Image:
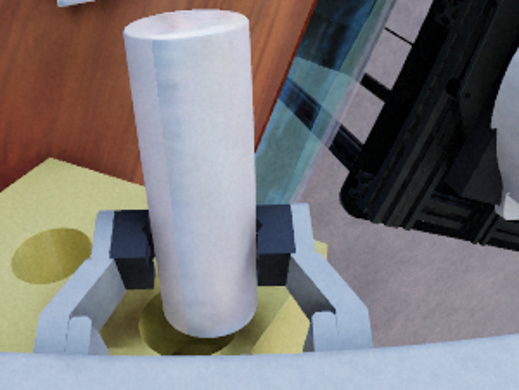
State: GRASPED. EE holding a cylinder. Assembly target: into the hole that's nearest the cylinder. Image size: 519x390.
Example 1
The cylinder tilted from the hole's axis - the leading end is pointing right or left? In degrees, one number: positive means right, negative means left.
-2
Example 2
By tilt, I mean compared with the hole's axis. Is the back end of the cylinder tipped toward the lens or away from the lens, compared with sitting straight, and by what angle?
Away from the lens, 4°
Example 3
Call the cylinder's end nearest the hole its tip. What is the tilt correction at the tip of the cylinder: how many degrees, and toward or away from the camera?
4° away from the camera
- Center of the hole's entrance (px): [190, 318]
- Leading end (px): [210, 304]
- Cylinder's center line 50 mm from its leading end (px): [198, 164]
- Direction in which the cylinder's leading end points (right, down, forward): [0.10, 0.85, 0.52]
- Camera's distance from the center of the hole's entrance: 17.8 cm
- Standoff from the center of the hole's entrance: 6.3 mm
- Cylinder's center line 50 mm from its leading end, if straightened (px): [192, 172]
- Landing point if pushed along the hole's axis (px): [211, 318]
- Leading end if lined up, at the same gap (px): [187, 305]
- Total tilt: 5°
